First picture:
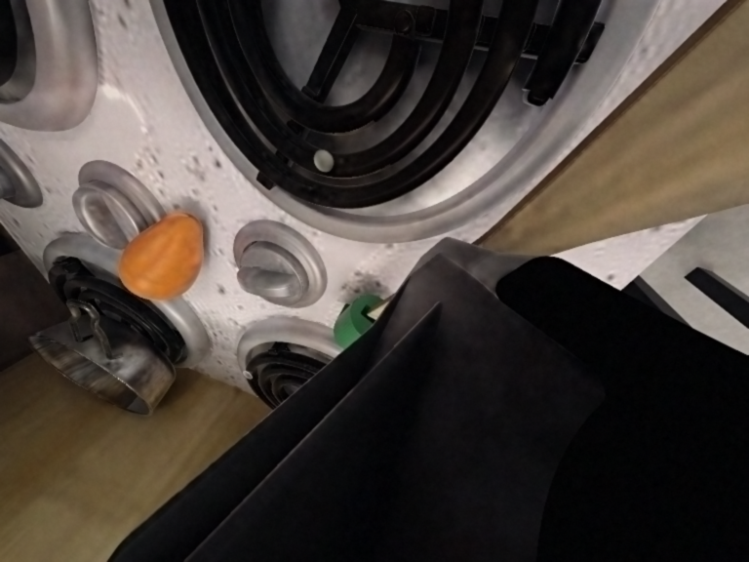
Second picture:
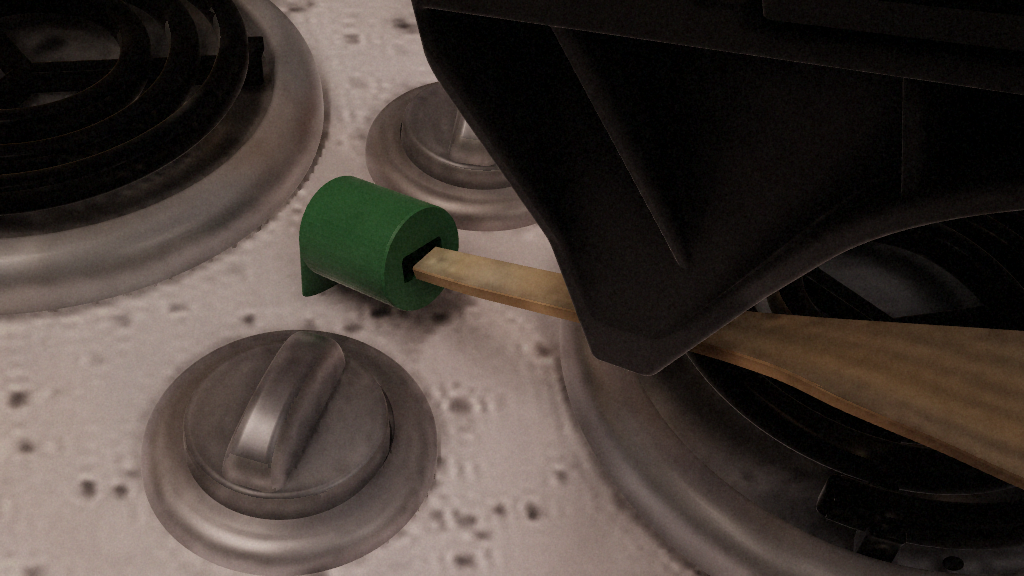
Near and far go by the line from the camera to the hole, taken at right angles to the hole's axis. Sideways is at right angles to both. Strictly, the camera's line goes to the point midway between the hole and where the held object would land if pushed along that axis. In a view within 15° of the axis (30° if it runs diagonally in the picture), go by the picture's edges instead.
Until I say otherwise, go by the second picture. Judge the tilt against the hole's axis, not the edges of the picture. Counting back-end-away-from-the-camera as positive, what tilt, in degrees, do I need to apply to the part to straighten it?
6 degrees

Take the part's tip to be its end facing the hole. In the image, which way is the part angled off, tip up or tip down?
Tip down

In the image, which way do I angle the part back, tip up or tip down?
Tip up

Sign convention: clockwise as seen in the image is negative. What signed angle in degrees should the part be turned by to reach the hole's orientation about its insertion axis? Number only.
-10
